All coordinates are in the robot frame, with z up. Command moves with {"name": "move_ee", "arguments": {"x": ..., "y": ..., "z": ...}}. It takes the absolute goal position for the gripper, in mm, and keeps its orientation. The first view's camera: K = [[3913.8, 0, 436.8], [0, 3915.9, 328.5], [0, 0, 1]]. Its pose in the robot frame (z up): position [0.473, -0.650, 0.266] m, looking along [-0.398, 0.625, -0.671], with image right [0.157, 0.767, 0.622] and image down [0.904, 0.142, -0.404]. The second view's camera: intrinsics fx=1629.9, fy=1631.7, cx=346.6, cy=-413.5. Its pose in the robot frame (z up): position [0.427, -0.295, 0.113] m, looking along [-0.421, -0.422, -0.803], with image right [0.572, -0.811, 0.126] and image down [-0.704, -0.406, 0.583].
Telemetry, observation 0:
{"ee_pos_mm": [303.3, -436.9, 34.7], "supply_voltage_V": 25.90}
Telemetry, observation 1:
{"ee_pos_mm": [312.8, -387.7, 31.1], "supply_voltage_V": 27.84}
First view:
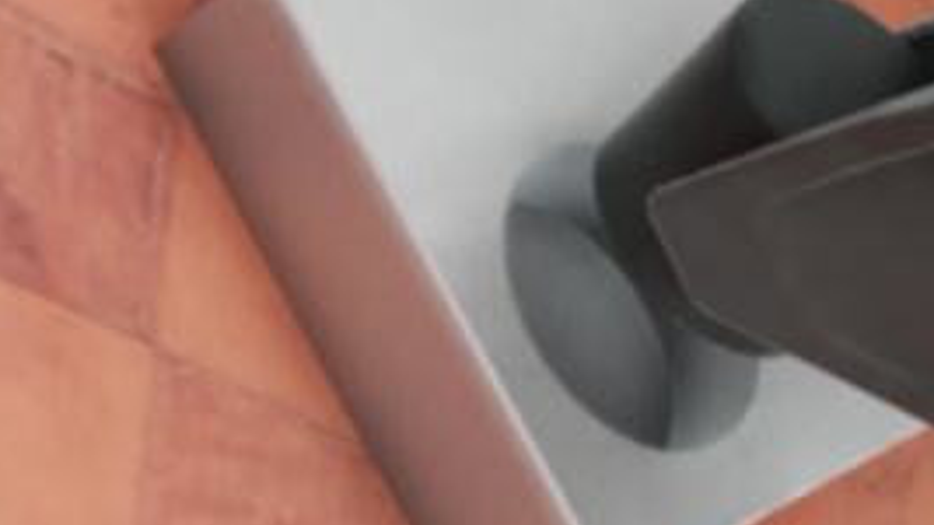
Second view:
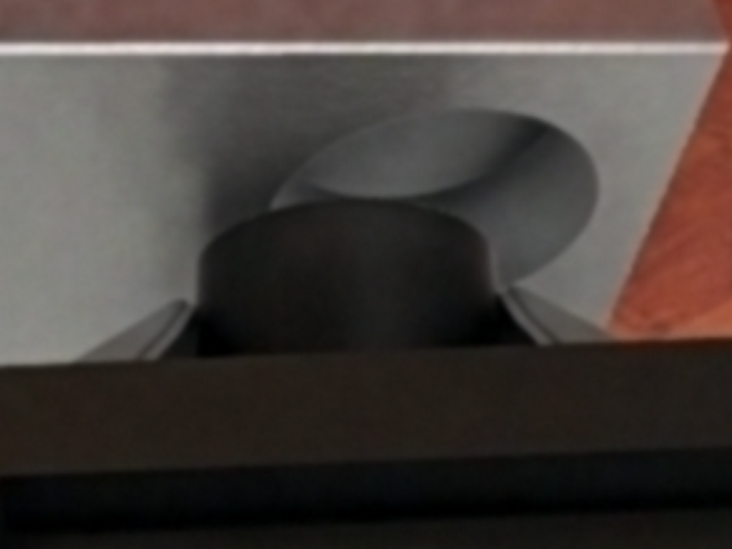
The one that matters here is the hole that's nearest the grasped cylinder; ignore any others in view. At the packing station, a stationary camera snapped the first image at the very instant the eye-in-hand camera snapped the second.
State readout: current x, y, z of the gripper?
[312.8, -387.7, 31.1]
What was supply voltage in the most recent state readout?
27.84 V
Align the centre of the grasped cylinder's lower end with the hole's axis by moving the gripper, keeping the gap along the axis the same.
{"name": "move_ee", "arguments": {"x": 318.3, "y": -395.3, "z": 31.1}}
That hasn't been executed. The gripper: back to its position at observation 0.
{"name": "move_ee", "arguments": {"x": 303.3, "y": -436.9, "z": 34.7}}
